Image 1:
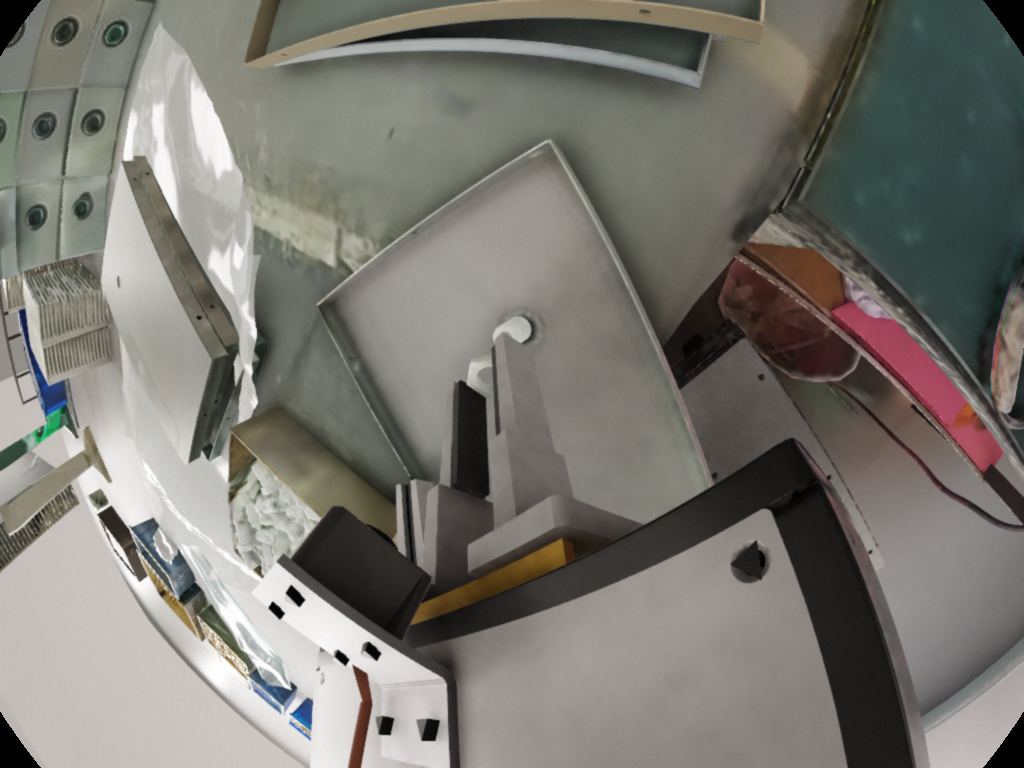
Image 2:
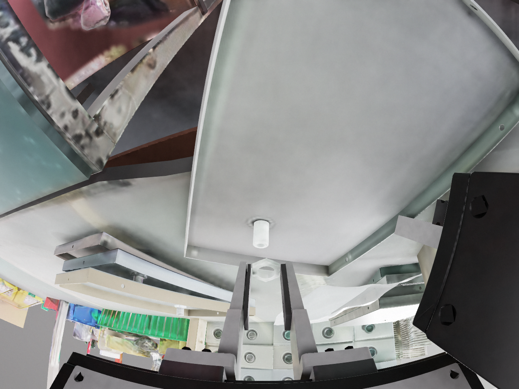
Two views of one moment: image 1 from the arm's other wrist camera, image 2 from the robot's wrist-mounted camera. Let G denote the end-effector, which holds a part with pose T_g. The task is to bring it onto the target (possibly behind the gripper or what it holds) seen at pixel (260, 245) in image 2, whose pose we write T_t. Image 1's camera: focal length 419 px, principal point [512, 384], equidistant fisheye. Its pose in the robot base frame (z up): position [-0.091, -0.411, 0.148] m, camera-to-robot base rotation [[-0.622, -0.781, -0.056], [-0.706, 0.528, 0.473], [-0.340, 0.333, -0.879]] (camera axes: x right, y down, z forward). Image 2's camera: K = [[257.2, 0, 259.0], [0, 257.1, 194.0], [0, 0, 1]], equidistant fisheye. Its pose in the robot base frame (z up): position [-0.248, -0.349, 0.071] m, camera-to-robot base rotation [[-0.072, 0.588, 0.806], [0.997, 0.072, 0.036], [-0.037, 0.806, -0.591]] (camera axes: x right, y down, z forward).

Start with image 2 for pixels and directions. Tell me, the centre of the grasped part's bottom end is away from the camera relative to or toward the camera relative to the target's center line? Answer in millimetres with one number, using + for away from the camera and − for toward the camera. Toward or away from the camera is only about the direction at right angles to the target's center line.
-7.5
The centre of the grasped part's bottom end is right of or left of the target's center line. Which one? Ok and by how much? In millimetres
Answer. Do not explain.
Right, 4.0 mm
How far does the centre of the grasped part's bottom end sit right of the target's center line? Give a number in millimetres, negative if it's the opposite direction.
+4.0
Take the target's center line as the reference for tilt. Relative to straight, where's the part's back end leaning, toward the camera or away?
It's leaning toward the camera.
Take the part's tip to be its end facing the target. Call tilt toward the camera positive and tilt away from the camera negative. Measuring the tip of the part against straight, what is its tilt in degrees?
-23.8°
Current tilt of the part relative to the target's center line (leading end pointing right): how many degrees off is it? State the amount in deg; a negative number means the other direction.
-2.2
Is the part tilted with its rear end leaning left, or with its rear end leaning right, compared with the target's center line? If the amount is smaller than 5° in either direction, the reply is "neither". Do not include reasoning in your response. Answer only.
neither
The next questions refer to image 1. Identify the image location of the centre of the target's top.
[505, 338]
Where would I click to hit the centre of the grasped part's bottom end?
[492, 373]
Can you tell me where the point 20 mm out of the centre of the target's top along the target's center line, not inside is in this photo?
[485, 351]
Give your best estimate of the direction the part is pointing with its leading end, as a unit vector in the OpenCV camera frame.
[0.07, -0.63, 0.78]
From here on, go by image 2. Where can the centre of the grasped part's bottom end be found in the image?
[265, 268]
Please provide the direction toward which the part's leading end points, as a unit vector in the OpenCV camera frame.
[0.00, -0.50, 0.87]
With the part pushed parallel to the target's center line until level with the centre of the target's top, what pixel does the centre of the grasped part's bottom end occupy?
[266, 240]
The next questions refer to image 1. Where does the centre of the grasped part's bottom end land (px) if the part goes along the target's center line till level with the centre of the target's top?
[511, 358]
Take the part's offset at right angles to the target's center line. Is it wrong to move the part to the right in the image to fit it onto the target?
Yes
